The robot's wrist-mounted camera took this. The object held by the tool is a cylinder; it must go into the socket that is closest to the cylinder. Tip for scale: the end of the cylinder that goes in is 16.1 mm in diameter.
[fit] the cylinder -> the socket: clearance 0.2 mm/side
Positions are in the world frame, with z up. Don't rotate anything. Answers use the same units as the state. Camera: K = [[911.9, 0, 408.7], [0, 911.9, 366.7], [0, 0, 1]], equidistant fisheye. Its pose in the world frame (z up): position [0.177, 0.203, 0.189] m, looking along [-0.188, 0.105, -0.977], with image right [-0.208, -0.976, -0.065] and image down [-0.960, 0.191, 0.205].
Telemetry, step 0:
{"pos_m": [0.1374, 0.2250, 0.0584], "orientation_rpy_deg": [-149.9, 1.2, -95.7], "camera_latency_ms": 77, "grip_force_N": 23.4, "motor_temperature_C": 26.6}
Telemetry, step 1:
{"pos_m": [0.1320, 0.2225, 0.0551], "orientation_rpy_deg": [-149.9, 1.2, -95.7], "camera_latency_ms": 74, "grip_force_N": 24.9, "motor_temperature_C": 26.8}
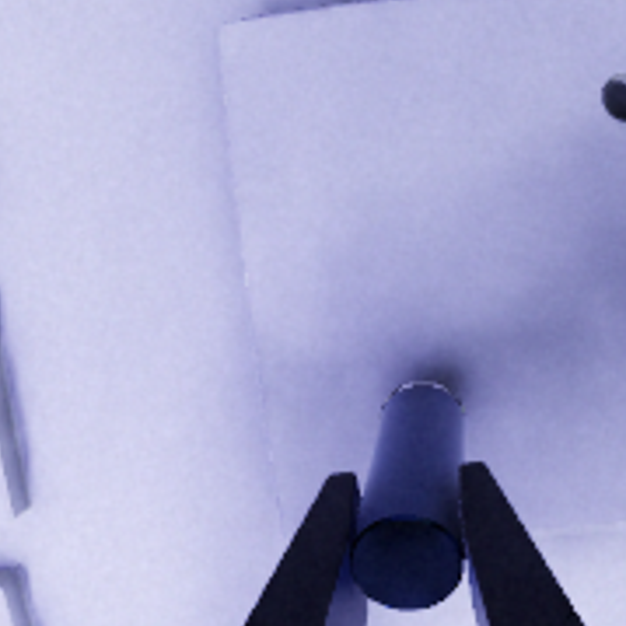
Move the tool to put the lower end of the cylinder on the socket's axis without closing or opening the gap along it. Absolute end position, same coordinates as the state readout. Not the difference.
[0.1305, 0.2230, 0.0551]
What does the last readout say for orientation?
[-149.9, 1.2, -95.7]
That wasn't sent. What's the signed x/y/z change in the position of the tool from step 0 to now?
[-0.0054, -0.0025, -0.0033]
